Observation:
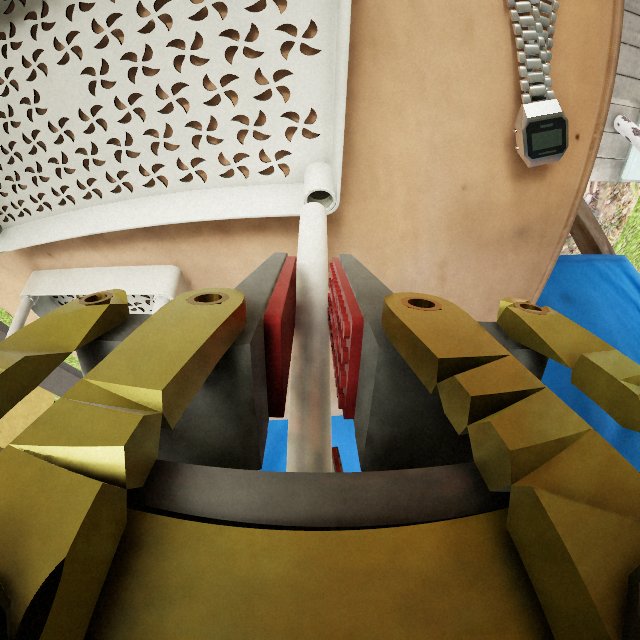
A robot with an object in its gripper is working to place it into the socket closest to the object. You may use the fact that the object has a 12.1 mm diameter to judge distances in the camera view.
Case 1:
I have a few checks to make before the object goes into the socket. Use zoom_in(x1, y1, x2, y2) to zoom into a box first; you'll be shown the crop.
zoom_in(250, 180, 380, 310)
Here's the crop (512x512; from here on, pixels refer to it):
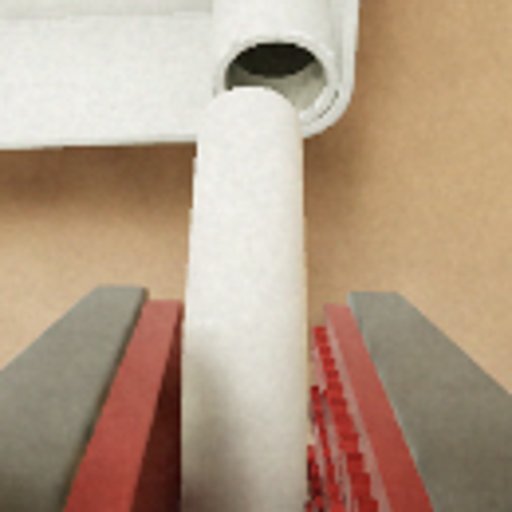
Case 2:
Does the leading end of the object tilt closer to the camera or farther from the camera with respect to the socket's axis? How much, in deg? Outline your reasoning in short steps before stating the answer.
If it were straight, the object would be seen about 40° from end-on
It's seen about 35° from end-on
Its rear end leans 40 - 35 = 5° closer to the camera, so its leading end points farther from the camera
So: 5 degrees farther
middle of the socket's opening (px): (275, 82)
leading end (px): (250, 127)
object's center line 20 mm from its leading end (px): (247, 233)
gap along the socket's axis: 8.5 mm
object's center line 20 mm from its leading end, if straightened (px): (251, 244)
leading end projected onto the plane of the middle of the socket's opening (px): (249, 84)
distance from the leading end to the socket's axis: 3.3 mm
